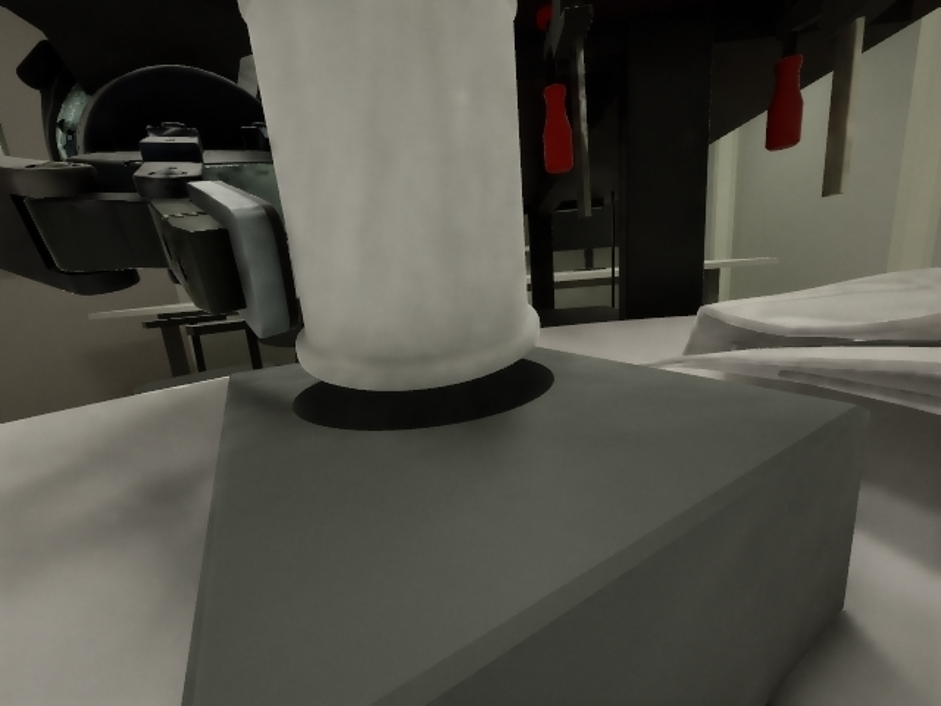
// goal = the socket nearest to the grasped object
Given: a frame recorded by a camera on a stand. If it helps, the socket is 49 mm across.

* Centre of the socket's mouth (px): [427, 380]
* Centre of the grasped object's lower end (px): [422, 337]
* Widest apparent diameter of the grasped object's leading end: 241 px
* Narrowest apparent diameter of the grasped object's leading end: 90 px
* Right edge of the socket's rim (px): [547, 367]
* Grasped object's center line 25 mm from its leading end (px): [407, 198]
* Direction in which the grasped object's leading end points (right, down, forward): [0.05, 0.91, 0.41]
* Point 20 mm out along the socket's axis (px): [416, 277]
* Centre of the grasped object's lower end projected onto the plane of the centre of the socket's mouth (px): [426, 380]

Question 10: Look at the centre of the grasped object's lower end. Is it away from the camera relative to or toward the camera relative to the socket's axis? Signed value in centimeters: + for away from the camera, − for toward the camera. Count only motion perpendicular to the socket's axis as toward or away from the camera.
0.1

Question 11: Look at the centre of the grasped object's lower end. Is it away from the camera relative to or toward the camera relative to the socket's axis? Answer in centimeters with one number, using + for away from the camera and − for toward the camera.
0.1

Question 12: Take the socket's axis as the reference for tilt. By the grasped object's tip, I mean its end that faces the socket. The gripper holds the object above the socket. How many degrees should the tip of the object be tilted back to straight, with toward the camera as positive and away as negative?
+13°
